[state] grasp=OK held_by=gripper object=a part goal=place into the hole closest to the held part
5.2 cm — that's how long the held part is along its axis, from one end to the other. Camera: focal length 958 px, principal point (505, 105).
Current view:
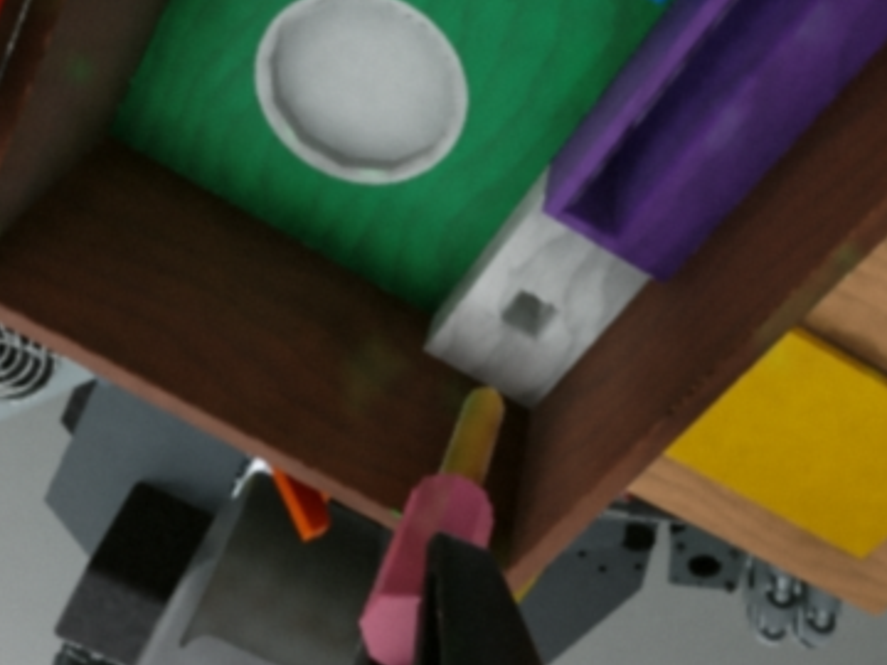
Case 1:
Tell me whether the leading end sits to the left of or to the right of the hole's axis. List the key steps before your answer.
Leading end at (488, 395), hole at (529, 315)
Gap along the axis ≈ 21.9 mm
Pushed straight in, it lands at (505, 310)
Its miss has a component of 24.6 px to the left
Scale that way ≈ 5.4 px/mm
Offset = 24.6 / 5.4 = 4.6 mm
Final answer: left
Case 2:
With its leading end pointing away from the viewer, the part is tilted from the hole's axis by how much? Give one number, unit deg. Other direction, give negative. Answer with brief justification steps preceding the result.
If it were straight, the part would be seen about 45° from end-on
It's seen about 32° from end-on
Its tail end leans 45 - 32 = 13° toward the viewer, so its leading end points away from the viewer
Final answer: 13
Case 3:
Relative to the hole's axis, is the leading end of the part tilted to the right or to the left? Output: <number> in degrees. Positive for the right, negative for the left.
3
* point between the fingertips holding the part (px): (416, 571)
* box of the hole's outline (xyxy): [499, 290, 560, 339]
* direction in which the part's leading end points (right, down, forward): [0.16, -0.24, 0.96]
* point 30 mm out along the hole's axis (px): (509, 437)
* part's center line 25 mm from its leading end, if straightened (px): (462, 521)
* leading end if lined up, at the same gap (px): (515, 400)
